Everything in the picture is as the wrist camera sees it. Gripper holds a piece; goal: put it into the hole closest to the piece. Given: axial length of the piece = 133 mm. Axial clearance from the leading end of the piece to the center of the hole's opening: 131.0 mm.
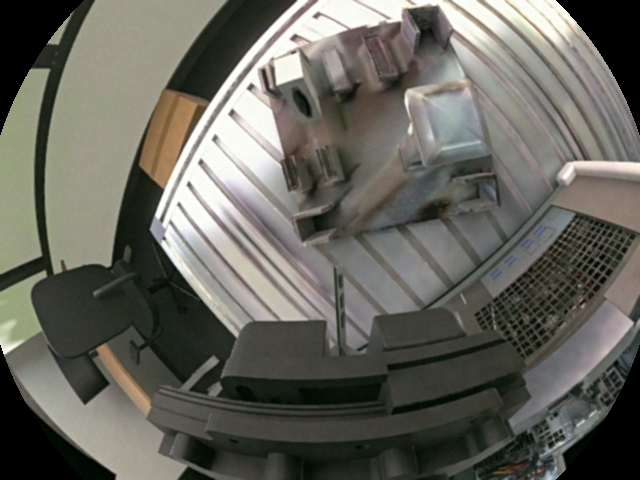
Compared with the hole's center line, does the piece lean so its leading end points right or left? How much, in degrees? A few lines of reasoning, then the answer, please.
Leading end at (338, 265)
50 mm back along its center line: (342, 334)
If it were straight, that would be at (348, 334)
The difference has a component of 6.8 px left
At about 1.4 px/mm, that's 6.8 / 1.4 = 4.9 mm
Its rear end leans asin(4.9 / 50) = 6° that way, so its leading end points right
Answer: right, 6°
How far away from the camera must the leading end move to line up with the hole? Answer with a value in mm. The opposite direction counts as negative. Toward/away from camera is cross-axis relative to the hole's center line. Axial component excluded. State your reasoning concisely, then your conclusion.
Leading end at (338, 265), hole at (302, 104)
Gap along the axis ≈ 131.0 mm
Pushed straight in, it lands at (311, 108)
Its miss has a component of 5.6 px away from the camera
Scale that way ≈ 0.72 px/mm
Offset = 5.6 / 0.72 = 7.8 mm
Answer: -7.8
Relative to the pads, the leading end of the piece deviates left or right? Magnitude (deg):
0°
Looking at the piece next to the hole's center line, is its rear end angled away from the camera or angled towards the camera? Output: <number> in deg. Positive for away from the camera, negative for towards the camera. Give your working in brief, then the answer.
If it were straight, the piece would be seen about 91° from end-on
It's seen about 94° from end-on
Its rear end leans 94 - 91 = 3° away from the camera, so its leading end points towards the camera
Answer: 3
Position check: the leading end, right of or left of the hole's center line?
right
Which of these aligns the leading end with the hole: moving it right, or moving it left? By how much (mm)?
left, 6.0 mm
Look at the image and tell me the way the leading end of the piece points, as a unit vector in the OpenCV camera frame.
[-0.06, -1.00, 0.05]
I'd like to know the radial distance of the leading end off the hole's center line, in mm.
9.8 mm
